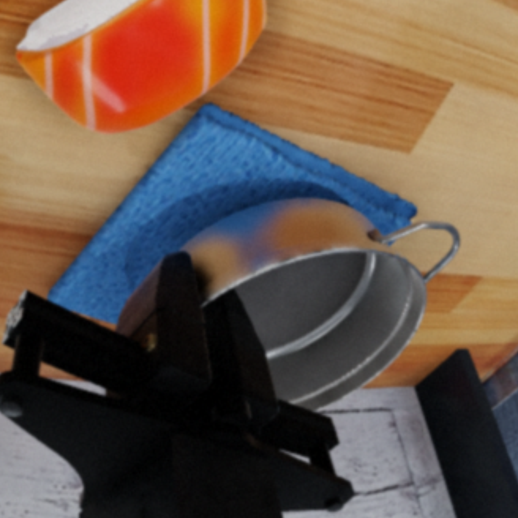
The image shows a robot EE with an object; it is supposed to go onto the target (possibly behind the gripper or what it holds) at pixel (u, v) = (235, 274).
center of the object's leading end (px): (266, 288)
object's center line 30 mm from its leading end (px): (294, 352)
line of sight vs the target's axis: 55 deg
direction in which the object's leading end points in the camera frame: [-0.28, -0.58, 0.77]
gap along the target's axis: 11 mm
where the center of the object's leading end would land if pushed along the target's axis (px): (261, 266)

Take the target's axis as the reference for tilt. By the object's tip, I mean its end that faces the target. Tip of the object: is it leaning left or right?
Left.

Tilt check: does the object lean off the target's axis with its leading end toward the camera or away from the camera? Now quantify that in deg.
away, 5 deg

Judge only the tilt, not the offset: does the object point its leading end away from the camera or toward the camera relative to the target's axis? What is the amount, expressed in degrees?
away, 5 deg

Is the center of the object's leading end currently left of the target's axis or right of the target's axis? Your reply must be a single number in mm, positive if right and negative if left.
11
